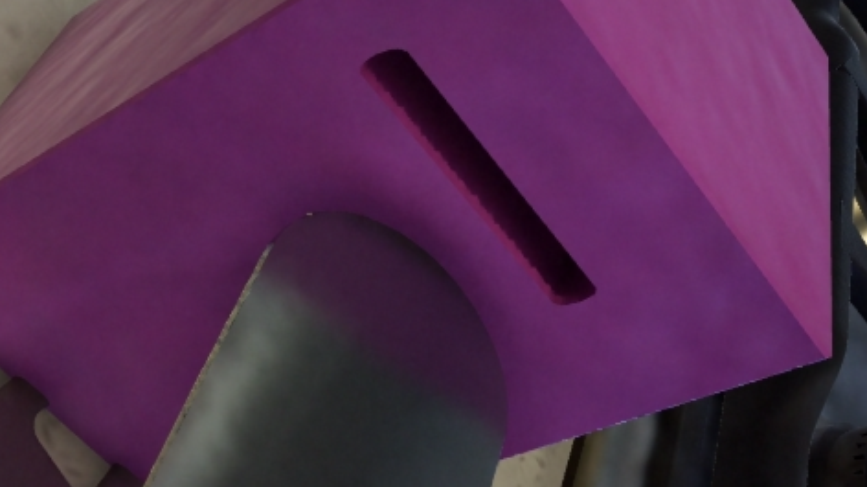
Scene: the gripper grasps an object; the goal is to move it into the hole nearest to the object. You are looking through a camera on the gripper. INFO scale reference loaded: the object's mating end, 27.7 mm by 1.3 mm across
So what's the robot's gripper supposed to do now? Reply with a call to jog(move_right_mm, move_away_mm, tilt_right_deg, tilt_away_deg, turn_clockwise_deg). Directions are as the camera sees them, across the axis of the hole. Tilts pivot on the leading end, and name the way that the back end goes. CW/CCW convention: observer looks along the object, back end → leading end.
jog(2.8, -6.1, 2, -1, 9)
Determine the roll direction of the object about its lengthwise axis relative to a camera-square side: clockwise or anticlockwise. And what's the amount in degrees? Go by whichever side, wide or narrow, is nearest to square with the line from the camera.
27 degrees clockwise
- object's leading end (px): [426, 257]
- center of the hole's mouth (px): [482, 185]
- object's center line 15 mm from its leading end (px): [378, 379]
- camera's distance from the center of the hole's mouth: 11.7 cm
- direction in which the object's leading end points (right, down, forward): [0.28, -0.64, 0.72]
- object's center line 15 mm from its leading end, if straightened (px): [385, 378]
